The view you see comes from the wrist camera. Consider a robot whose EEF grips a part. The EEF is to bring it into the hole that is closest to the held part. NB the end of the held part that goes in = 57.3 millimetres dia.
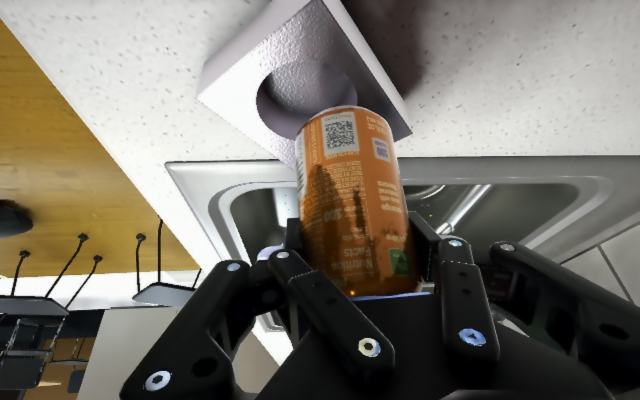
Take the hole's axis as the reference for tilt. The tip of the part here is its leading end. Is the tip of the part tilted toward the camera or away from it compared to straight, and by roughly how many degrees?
Toward the camera, 9°
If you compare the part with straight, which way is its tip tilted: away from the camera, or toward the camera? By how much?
Toward the camera, 9 degrees
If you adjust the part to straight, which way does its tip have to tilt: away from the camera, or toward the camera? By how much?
Away from the camera, 9 degrees
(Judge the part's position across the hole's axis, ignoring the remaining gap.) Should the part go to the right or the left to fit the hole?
It should go to the left.
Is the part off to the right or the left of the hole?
It's off to the right.
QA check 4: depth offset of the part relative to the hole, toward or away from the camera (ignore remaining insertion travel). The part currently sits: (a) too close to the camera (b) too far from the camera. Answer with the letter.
b
